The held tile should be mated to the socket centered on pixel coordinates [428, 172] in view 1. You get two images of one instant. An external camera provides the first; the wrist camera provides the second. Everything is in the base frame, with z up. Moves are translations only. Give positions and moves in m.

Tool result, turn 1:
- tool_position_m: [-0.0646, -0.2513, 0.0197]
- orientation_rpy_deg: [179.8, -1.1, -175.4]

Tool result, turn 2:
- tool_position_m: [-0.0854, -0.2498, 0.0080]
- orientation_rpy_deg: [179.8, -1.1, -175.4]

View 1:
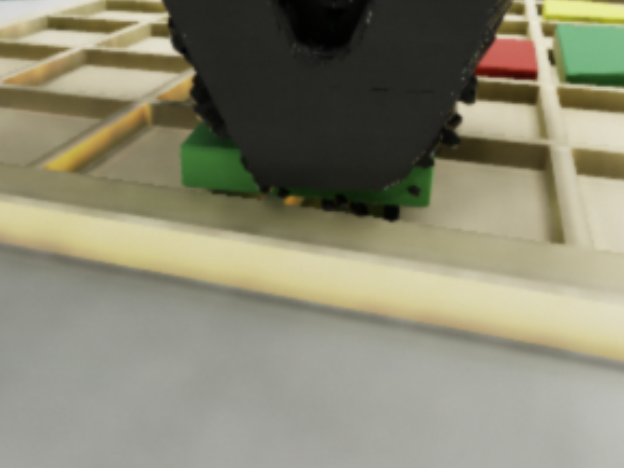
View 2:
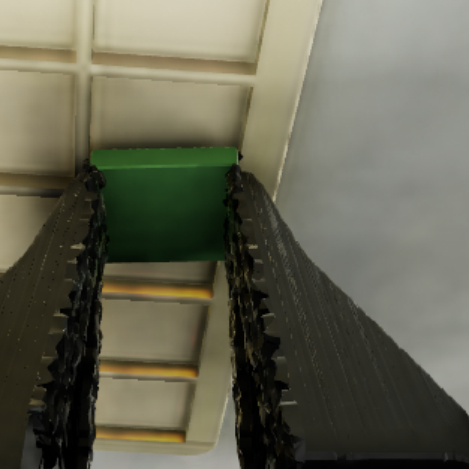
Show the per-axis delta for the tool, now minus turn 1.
[-0.0208, 0.0015, -0.0117]
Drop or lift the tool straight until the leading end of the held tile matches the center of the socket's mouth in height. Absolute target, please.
[-0.0854, -0.2498, 0.0066]
